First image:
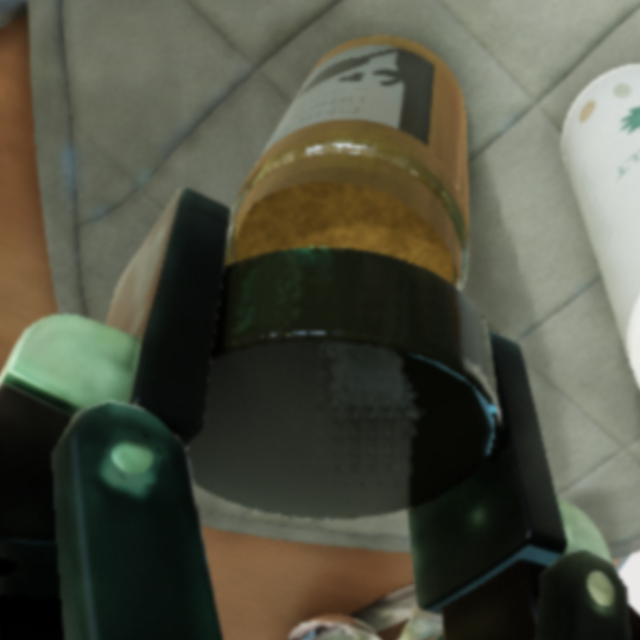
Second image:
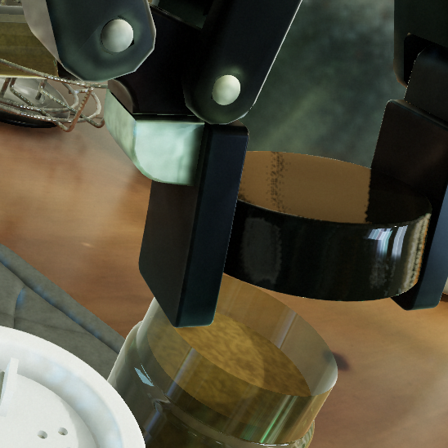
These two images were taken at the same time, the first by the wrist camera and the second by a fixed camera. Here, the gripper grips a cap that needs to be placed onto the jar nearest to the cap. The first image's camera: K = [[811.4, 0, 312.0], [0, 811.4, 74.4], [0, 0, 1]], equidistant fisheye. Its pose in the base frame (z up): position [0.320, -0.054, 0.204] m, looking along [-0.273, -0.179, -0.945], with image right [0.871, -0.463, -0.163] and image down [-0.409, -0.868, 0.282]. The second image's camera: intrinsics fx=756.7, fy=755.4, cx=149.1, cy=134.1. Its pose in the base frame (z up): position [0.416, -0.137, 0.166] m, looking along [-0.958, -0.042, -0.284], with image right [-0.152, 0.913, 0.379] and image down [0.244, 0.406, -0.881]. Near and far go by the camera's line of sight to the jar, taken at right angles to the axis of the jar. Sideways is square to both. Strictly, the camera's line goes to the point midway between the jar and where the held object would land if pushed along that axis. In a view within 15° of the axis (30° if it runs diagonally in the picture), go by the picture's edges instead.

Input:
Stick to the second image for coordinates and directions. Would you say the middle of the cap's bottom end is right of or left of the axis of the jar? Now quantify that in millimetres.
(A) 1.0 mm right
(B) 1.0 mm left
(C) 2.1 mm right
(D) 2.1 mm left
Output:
C
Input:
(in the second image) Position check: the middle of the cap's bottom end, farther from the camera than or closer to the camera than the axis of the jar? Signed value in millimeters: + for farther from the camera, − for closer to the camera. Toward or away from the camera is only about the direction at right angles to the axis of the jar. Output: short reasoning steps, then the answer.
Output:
The second image: leading end at [300, 249], jar at [229, 361]
The first image: leading end at [326, 360], jar at [342, 268]
Let g be the gap along the axis, d the offset away from the second image's camera, and s the offset to the right in the second image
s ≈ 2.1 mm
In the second image it looks 25.0 mm out along the axis: 0.87 g + 0.48 d = 25.0
In the first image it looks 1.2 mm across the axis (right is positive): -0.88 d - 0.47 s = 1.2
Solving: g = 30.1 mm, d = -2.5 mm
=> -2.5
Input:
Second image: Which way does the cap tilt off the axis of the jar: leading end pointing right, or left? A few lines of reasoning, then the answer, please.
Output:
Leading end at [300, 249]
10 mm back along its center line: [308, 200]
If it were straight, that would be at [323, 205]
The difference has a component of 15.7 px left
At about 5.42 px/mm, that's 15.7 / 5.42 = 2.9 mm
Its tail end leans asin(2.9 / 10) = 17° that way, so its leading end points right
=> right
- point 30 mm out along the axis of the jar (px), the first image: [313, 375]
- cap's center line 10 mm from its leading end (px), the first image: [324, 421]
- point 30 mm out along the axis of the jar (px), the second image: [292, 240]
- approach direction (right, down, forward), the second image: [-0.38, 0.88, 0.28]
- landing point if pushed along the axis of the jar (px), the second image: [236, 372]
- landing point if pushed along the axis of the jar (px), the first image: [353, 254]
